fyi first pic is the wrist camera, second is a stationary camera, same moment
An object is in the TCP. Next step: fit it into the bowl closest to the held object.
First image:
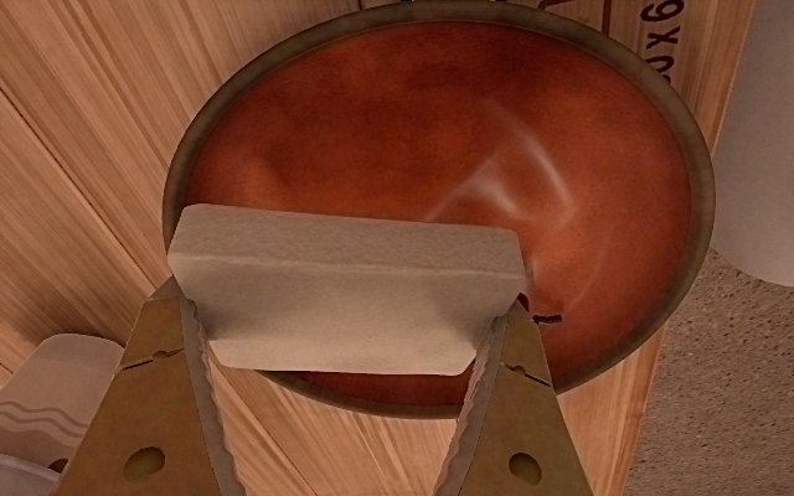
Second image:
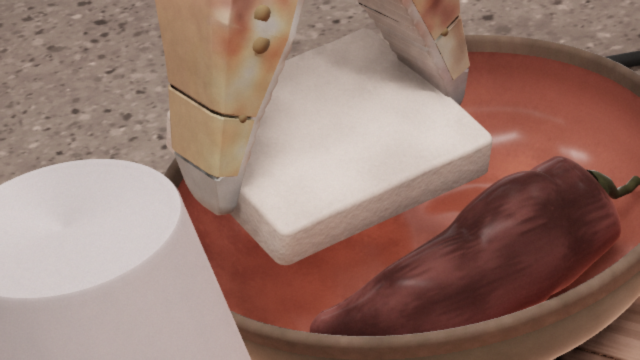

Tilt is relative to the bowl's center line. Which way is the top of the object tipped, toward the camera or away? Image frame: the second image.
toward

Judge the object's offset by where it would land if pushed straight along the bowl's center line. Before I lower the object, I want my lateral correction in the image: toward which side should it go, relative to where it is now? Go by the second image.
The right.

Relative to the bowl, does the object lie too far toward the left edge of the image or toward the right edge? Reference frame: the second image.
It lies too far toward the left edge.

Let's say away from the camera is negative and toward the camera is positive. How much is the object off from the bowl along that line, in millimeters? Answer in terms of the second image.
+5.7 mm

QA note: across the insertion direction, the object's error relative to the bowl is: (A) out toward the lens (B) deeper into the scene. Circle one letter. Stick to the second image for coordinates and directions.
A

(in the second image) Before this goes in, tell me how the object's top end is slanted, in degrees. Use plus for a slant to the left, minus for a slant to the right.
-11°

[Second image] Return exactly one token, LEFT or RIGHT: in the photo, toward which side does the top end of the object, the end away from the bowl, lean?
RIGHT

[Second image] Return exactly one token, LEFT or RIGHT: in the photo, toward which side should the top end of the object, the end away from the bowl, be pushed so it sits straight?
LEFT
